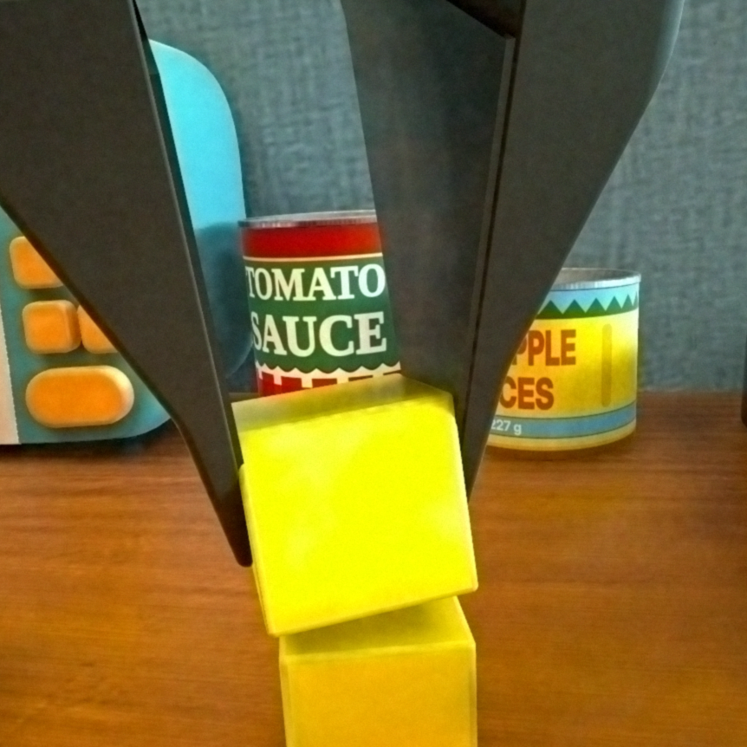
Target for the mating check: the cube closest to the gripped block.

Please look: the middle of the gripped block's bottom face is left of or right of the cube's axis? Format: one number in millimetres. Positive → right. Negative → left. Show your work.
Leading end at (356, 582), cube at (369, 603)
Gap along the axis ≈ 5.4 mm
Pushed straight on, it lands at (358, 613)
Its miss has a component of 11.2 px left
Scale that way ≈ 6.3 px/mm
Offset = 11.2 / 6.3 = 1.8 mm
Final answer: -1.8
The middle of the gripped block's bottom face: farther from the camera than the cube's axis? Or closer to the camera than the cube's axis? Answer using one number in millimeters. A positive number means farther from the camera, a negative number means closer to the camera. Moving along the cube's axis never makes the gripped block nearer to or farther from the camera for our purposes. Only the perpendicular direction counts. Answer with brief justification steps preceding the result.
Leading end at (356, 582), cube at (369, 603)
Gap along the axis ≈ 5.4 mm
Pushed straight on, it lands at (358, 613)
Its miss has a component of 10.0 px closer to the camera
Scale that way ≈ 3.05 px/mm
Offset = 10.0 / 3.05 = 3.3 mm
Final answer: -3.3
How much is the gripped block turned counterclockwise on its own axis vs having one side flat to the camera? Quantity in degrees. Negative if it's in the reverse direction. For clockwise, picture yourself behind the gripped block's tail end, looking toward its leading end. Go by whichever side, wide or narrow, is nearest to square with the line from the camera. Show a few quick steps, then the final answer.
Across its leading end, its midline runs from (259, 604) to (450, 561)
Square to the camera, that would run from (258, 598) to (454, 566)
So it's rolled about 8° counterclockwise
Final answer: 8
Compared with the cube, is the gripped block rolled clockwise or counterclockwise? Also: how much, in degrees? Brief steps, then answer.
Across its leading end, its midline runs from (259, 604) to (450, 561)
Matched to the cube, that would run from (258, 599) to (453, 565)
So it's rolled about 8° counterclockwise
Final answer: Counterclockwise, 8 degrees
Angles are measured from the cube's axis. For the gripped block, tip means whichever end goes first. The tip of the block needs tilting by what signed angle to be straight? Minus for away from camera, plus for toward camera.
-5°
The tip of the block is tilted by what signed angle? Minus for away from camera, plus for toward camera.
+5°
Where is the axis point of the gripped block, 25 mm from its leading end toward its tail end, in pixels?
(331, 426)
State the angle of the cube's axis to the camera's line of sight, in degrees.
62 degrees
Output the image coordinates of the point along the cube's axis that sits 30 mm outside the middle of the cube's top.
(359, 423)
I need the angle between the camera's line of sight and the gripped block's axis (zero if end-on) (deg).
69 degrees
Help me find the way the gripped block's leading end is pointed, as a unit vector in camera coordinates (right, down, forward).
[0.15, 0.97, 0.18]
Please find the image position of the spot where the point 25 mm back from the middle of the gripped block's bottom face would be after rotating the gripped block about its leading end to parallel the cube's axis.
(347, 428)
